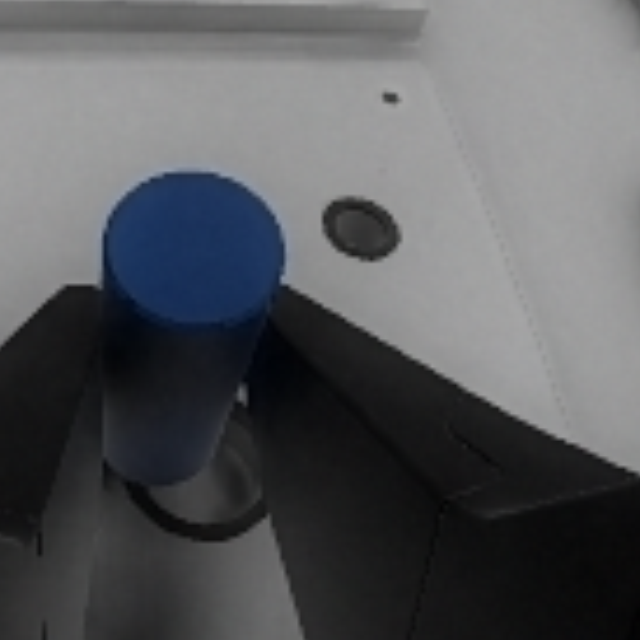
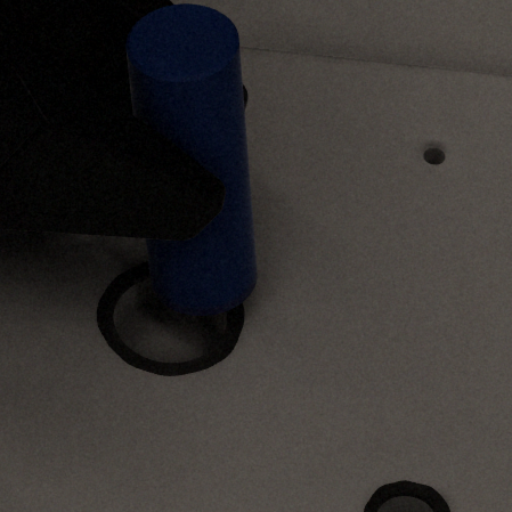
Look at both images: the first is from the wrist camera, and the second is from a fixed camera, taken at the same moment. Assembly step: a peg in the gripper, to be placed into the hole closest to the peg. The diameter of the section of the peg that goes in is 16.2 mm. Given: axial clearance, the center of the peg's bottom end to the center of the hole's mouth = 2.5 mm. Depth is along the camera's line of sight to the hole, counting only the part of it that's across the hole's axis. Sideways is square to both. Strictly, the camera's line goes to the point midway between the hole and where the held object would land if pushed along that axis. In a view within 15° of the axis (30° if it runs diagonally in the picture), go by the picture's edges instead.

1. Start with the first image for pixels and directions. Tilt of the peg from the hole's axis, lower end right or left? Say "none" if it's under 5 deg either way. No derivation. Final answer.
none
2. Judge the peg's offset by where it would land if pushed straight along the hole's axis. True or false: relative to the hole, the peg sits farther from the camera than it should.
True
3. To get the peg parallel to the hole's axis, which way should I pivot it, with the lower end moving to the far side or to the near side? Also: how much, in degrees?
9 deg to the near side
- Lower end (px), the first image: [157, 428]
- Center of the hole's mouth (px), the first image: [203, 463]
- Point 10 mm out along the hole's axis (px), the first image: [218, 430]
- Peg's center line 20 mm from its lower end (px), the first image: [168, 371]
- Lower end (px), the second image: [204, 279]
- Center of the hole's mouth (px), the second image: [170, 317]
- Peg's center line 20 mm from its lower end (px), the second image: [195, 185]
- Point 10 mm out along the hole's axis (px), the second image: [173, 276]
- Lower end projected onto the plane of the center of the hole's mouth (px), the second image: [203, 289]
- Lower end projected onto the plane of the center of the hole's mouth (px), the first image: [154, 436]
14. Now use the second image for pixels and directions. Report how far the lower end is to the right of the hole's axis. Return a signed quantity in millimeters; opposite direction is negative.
4.6
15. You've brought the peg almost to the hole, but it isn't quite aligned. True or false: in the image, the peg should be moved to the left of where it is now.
True
